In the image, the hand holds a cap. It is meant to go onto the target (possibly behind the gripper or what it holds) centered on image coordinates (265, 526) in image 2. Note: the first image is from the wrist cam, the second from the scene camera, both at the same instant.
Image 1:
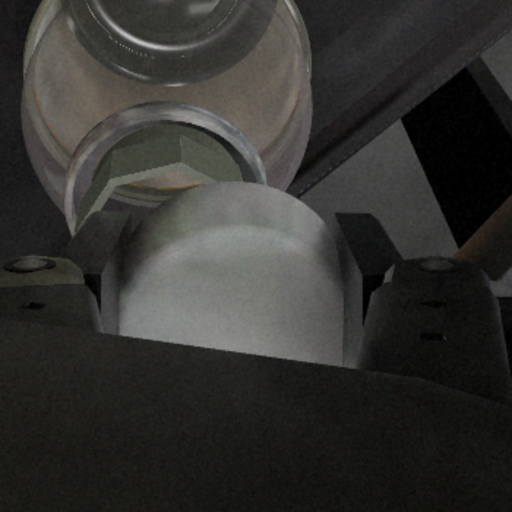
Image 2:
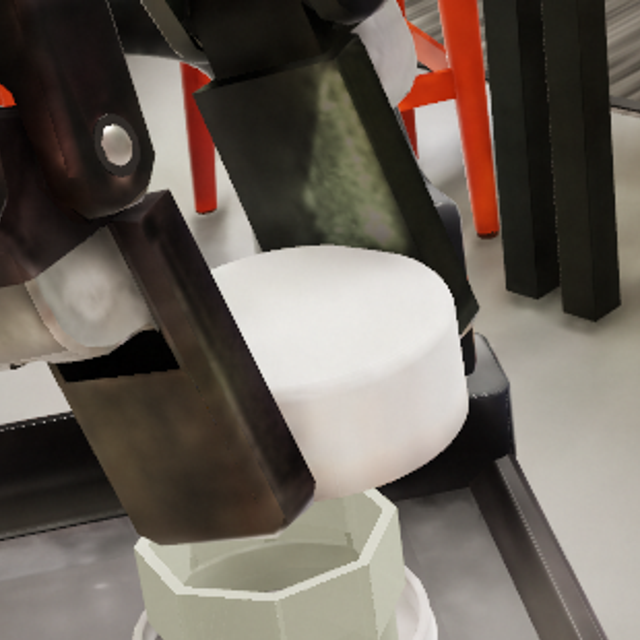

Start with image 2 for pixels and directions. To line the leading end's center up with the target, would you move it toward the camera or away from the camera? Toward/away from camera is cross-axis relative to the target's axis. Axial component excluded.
Toward
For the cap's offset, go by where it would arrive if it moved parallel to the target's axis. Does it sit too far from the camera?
Yes.
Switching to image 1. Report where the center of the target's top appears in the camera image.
[166, 245]
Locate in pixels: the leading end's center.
[231, 283]
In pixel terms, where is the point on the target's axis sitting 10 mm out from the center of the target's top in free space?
[165, 280]
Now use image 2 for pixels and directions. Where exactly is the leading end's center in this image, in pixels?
[314, 419]
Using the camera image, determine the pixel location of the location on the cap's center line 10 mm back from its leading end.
[302, 342]
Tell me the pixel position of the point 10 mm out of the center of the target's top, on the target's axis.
[253, 449]
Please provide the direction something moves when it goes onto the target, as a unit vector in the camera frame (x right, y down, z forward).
[0.09, 0.87, 0.48]
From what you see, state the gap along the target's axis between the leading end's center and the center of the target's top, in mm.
8.6 mm
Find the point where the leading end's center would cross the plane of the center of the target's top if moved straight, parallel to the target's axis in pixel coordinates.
[324, 484]
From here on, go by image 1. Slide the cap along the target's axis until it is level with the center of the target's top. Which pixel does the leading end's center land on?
[229, 252]
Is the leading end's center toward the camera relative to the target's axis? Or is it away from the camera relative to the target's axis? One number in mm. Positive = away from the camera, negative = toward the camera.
1.9
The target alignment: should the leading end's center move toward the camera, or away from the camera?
Toward
